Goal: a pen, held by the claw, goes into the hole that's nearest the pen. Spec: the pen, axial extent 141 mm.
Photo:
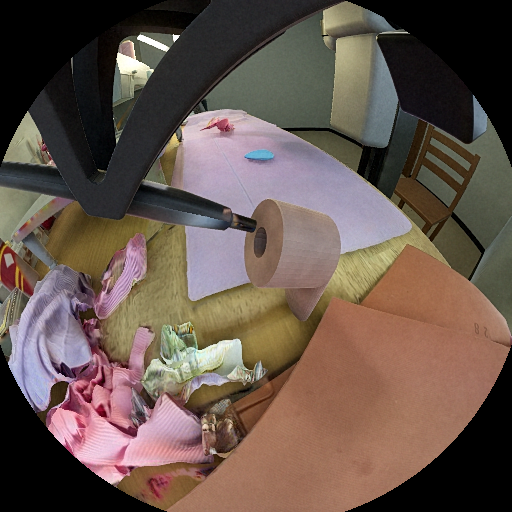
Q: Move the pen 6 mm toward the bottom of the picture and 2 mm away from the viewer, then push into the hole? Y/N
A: No. Swing the pen's back end 6° toward the bottom of the picture and 5° away from the viewer, pivoting on its leading end. Then make that move, and slide it straight in.
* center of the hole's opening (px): (259, 242)
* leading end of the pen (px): (253, 226)
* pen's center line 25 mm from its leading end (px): (191, 209)
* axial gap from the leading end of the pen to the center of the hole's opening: 5 mm
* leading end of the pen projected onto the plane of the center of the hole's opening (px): (264, 228)
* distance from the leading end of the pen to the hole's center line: 7 mm
